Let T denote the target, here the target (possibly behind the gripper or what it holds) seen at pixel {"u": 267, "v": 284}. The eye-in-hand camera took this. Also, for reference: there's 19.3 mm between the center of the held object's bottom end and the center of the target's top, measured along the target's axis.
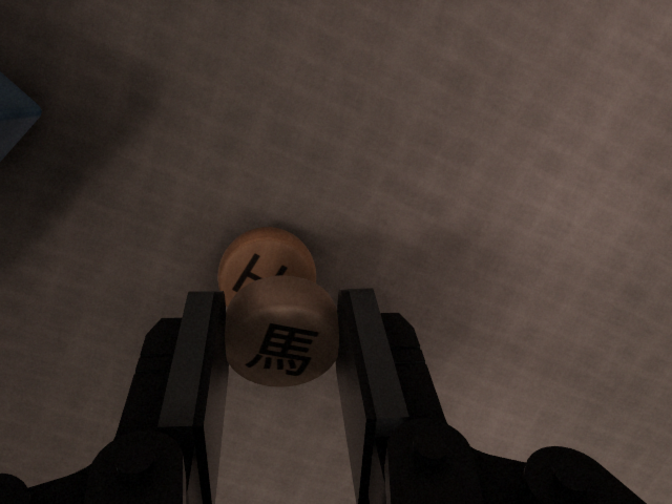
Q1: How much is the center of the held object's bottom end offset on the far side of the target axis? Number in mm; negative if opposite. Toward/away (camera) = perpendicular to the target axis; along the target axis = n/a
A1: -0.5
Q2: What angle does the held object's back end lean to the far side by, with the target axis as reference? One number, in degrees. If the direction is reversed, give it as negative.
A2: 18
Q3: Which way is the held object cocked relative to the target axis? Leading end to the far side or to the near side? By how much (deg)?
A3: 18 degrees to the near side
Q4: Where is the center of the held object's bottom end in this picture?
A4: (281, 315)
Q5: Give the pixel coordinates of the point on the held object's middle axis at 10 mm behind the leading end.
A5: (282, 349)
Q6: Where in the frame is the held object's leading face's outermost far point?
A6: (283, 353)
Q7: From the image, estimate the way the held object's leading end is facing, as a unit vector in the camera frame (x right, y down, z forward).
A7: [-0.09, -0.61, 0.79]
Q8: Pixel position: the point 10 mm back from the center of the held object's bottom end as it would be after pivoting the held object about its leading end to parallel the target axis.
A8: (283, 337)
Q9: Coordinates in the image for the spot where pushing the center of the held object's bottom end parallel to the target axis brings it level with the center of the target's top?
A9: (279, 282)
